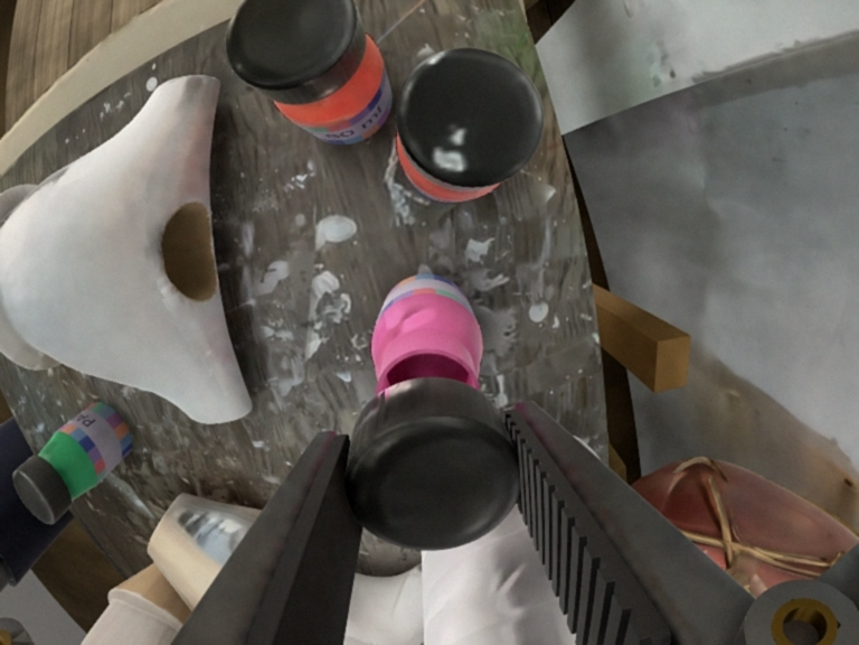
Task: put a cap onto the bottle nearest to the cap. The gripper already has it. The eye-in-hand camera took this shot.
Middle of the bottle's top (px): (428, 398)
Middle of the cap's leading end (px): (429, 446)
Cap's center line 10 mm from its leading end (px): (432, 473)
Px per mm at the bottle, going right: 3.8
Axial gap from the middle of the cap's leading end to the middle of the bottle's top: 18.5 mm
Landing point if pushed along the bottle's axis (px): (428, 408)
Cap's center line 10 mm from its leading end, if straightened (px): (429, 472)
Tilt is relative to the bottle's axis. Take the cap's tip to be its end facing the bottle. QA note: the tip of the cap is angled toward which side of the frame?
Left
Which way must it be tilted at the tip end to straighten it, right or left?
right
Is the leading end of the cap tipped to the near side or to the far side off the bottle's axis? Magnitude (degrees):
Near side, 0.2°
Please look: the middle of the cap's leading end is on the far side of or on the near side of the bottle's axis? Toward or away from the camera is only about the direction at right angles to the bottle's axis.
Far side
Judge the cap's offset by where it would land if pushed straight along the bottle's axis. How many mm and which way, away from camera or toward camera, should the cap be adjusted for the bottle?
3.1 mm toward the camera.
